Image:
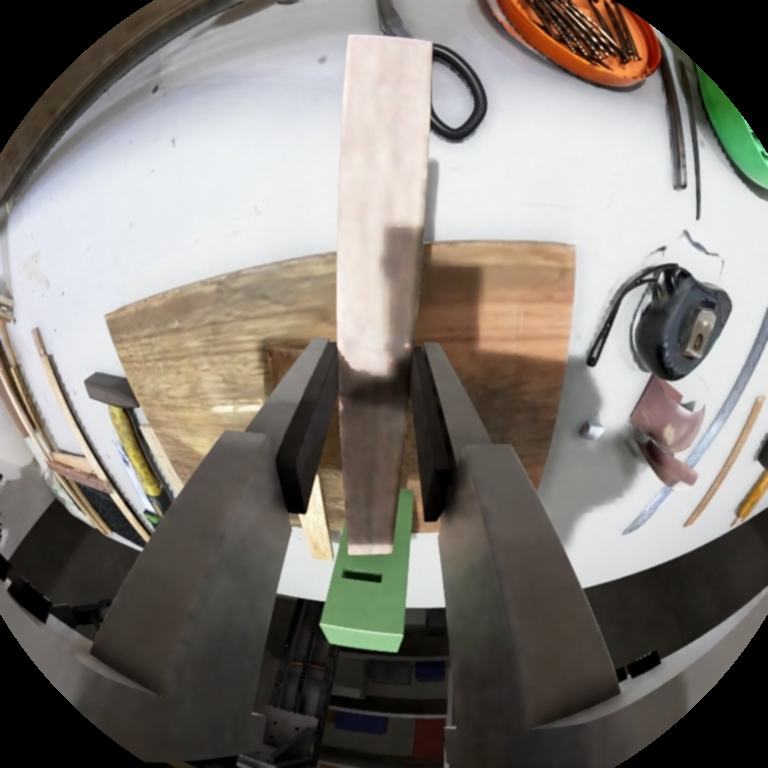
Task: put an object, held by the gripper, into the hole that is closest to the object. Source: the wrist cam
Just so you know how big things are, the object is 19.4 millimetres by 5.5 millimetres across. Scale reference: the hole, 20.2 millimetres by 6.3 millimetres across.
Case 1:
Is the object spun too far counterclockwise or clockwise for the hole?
Counterclockwise
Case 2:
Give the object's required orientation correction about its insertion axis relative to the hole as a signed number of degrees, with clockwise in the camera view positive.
11°
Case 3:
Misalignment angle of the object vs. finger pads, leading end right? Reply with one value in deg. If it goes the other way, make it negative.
0
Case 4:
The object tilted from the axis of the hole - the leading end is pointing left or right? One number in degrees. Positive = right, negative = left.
-1
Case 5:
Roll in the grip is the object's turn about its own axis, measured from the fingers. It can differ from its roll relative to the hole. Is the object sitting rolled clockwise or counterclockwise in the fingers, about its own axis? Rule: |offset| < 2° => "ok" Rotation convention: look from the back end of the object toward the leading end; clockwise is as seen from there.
Counterclockwise
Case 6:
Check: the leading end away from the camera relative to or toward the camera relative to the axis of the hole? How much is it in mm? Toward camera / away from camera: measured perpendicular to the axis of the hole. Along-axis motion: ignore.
Away, 1.8 mm
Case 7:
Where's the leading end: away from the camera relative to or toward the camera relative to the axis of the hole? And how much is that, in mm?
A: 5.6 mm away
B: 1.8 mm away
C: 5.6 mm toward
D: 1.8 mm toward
B
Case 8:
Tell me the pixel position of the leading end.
[370, 549]
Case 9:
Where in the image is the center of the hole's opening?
[362, 575]
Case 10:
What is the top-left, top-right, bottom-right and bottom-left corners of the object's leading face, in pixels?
[348, 545], [391, 543], [392, 553], [348, 555]
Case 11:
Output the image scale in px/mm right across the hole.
2.0
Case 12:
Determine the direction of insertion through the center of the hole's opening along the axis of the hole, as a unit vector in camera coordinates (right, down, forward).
[-0.03, 0.87, 0.49]
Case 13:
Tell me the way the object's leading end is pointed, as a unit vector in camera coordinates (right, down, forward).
[-0.04, 0.88, 0.48]
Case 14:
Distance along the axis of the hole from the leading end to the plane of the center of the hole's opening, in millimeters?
24.4 mm
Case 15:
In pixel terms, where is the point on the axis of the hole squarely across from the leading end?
[360, 553]
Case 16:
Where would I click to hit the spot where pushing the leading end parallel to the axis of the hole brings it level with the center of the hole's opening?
[370, 572]
